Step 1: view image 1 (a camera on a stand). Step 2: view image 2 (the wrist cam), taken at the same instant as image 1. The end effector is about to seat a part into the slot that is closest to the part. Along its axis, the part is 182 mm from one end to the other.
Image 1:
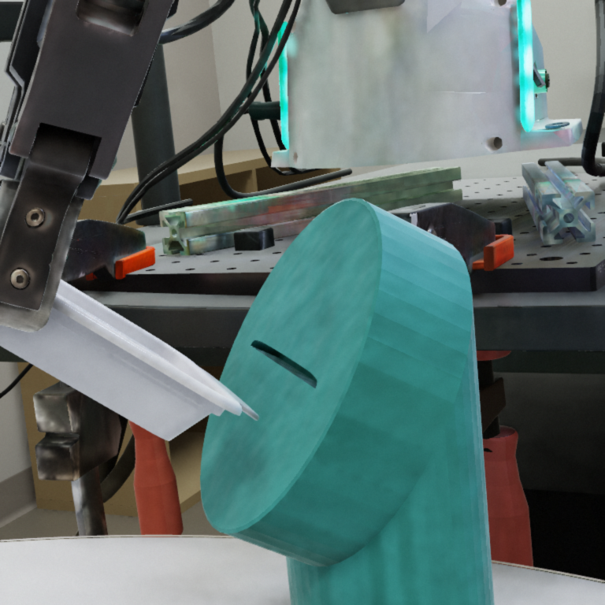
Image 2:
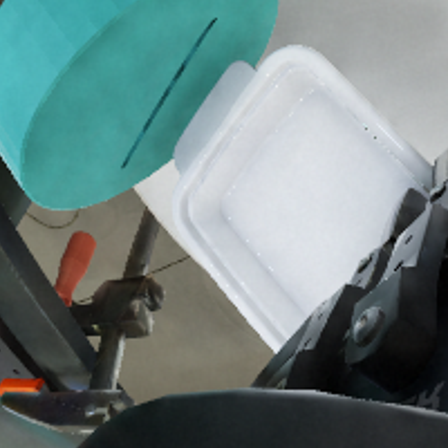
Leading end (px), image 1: (243, 404)
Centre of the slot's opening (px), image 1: (282, 360)
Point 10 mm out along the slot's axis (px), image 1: (256, 349)
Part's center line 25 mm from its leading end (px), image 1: (182, 367)
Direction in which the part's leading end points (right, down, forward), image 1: [0.79, 0.52, 0.32]
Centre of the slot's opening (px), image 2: (162, 100)
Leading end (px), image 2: (201, 106)
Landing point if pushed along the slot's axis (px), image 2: (191, 95)
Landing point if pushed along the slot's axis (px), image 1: (258, 410)
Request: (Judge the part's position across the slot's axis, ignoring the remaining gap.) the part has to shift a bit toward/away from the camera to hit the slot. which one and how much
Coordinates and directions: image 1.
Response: toward, 2.4 mm
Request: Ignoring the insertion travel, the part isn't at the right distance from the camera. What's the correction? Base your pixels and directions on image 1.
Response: Bring it closer to the camera.
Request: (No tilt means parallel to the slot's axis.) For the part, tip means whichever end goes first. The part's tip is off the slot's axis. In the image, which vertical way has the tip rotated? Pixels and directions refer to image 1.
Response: Down
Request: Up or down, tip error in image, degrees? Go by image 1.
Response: Down 8.1°
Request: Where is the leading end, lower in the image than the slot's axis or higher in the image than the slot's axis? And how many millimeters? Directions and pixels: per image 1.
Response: 18.9 mm lower
